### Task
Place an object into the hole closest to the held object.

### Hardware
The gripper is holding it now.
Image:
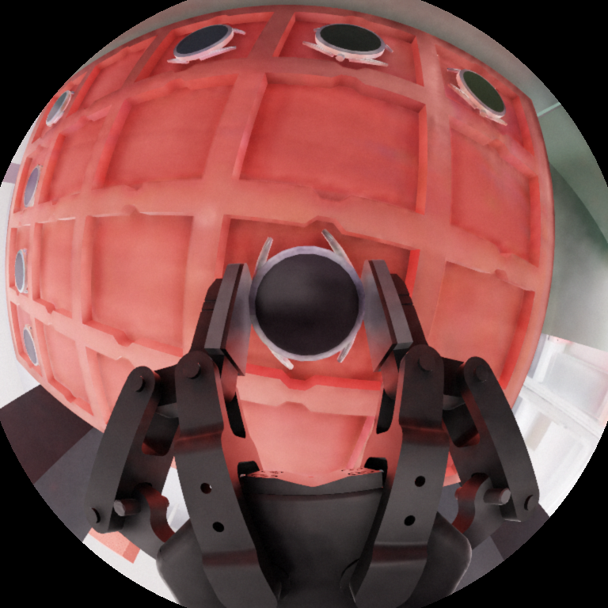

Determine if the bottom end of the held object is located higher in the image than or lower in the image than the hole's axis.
higher

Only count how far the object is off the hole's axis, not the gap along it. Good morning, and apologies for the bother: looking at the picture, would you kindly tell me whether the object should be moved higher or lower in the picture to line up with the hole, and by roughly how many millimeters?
Lower, by 3.7 mm

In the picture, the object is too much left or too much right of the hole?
Too much left

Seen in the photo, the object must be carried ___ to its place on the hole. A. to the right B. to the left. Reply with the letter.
A

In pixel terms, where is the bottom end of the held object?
(306, 301)

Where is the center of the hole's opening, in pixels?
(311, 309)

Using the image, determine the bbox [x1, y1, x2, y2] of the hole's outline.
[208, 204, 422, 397]

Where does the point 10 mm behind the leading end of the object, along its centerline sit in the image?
(307, 306)

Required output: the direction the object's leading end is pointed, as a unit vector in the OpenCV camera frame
[-0.01, -0.19, 0.98]

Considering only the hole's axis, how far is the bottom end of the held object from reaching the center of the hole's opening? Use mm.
Can't tell exactly from nearly end-on: about 0 to 5 mm. A look from the side would settle it.

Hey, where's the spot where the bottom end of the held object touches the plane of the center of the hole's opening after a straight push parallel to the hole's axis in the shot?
(306, 301)
